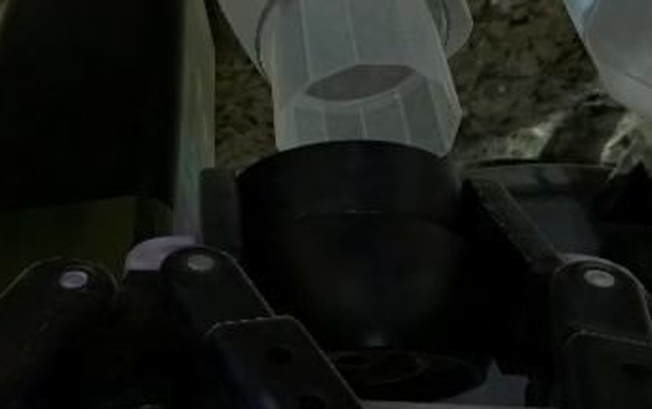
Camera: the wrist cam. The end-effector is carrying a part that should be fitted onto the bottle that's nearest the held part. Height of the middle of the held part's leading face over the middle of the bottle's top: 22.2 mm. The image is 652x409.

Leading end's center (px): (340, 195)
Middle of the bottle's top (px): (367, 130)
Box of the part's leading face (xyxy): [226, 138, 459, 240]
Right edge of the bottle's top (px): (461, 114)
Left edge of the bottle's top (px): (277, 145)
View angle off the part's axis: 64.2°
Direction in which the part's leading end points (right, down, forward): [0.02, -0.90, 0.44]
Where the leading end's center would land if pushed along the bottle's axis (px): (330, 123)
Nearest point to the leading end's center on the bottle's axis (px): (380, 203)
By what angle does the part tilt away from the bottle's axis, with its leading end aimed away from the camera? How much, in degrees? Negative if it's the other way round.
-16.4
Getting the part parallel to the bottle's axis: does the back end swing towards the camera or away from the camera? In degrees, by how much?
Towards, 16.4°
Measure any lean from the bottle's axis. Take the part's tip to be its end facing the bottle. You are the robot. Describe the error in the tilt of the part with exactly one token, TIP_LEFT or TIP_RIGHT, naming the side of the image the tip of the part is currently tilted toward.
TIP_RIGHT
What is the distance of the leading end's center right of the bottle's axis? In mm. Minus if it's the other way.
-7.7
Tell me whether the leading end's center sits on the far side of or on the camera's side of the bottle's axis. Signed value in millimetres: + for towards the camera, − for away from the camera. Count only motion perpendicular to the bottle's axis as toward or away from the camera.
+4.2
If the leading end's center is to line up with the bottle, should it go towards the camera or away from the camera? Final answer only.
Away
